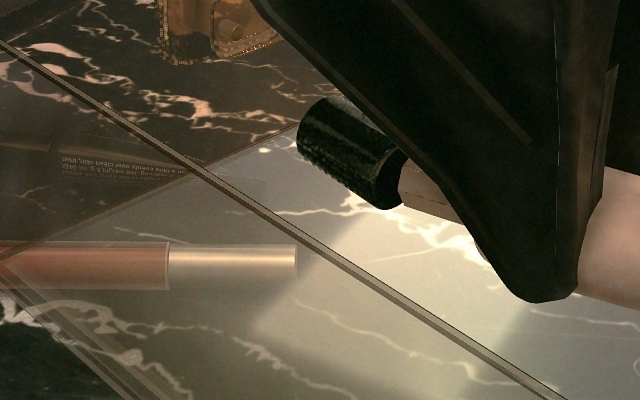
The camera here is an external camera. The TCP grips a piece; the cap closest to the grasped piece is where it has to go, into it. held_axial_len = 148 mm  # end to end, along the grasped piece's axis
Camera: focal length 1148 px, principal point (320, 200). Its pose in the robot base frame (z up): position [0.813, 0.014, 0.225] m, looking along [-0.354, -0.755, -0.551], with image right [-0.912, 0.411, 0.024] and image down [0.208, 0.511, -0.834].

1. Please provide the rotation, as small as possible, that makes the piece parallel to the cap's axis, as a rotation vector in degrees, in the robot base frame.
[-10, -3, -5]
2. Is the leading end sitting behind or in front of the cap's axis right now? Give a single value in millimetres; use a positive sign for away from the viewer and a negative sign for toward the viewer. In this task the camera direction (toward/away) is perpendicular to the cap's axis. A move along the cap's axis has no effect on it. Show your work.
Leading end at (417, 178), cap at (399, 174)
Gap along the axis ≈ 5.0 mm
Pushed straight in, it lands at (400, 168)
Its miss has a component of 2.3 px toward the viewer
Scale that way ≈ 2.61 px/mm
Offset = 2.3 / 2.61 = 0.9 mm
Final answer: -0.9
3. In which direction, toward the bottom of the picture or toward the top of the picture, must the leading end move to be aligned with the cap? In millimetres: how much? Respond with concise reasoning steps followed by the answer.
Leading end at (417, 178), cap at (399, 174)
Gap along the axis ≈ 5.0 mm
Pushed straight in, it lands at (400, 168)
Its miss has a component of 6.5 px toward the top of the picture
Scale that way ≈ 4.65 px/mm
Offset = 6.5 / 4.65 = 1.4 mm
Final answer: down, 1.4 mm
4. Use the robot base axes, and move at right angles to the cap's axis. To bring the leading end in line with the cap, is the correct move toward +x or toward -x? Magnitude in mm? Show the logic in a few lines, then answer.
Move toward the bottom of the picture ≈ 1.4 mm, along [0.63, 0.18, -0.76]
Move away from the viewer ≈ 0.9 mm, along [-0.72, -0.24, -0.65]
x: 1.4 × 0.63 + 0.9 × -0.72 = 0.2 mm
Final answer: +x, 0.2 mm
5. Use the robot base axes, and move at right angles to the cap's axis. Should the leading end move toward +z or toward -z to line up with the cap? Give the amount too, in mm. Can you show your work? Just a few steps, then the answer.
Move toward the bottom of the picture ≈ 1.4 mm, along [0.63, 0.18, -0.76]
Move away from the viewer ≈ 0.9 mm, along [-0.72, -0.24, -0.65]
z: 1.4 × -0.76 + 0.9 × -0.65 = -1.6 mm
Final answer: -z, 1.6 mm
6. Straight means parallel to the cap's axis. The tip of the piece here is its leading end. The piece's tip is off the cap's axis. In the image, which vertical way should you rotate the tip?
Up
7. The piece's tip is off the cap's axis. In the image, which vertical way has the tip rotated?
Down
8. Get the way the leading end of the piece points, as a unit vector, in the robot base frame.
[0.38, -0.91, -0.17]
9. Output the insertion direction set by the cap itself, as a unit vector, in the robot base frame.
[0.30, -0.95, 0.02]
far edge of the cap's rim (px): (415, 184)
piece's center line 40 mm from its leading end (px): (581, 227)
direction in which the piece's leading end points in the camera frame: [-0.73, -0.25, 0.64]
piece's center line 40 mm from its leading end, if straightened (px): (567, 268)
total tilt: 12°
